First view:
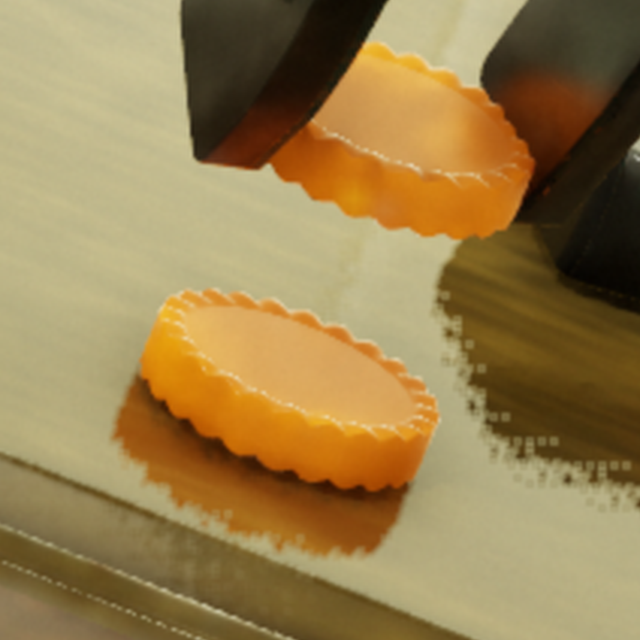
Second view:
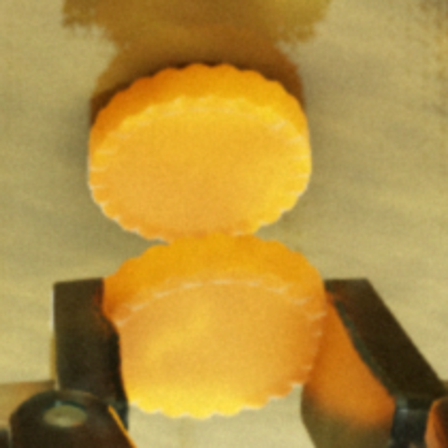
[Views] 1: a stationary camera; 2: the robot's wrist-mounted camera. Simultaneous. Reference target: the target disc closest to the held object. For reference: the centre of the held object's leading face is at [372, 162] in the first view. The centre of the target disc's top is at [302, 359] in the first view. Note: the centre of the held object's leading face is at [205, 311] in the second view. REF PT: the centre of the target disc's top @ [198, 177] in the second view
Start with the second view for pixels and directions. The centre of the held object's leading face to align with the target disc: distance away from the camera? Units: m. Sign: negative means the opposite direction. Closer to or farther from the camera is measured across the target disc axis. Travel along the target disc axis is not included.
-0.0018

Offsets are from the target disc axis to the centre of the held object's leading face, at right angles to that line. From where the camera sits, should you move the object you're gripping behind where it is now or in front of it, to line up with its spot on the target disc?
In front

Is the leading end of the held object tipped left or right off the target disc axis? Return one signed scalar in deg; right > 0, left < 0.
-4.3

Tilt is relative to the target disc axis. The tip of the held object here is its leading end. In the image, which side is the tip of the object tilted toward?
Left

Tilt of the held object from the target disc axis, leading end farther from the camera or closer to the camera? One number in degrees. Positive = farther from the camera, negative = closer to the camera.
+4.0

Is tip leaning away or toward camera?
away
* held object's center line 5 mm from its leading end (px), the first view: [388, 120]
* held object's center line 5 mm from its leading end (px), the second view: [209, 340]
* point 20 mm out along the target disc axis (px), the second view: [203, 288]
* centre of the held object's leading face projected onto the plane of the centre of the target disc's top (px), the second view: [199, 185]
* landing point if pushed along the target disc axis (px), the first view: [293, 351]

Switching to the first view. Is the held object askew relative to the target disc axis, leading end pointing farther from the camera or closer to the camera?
farther
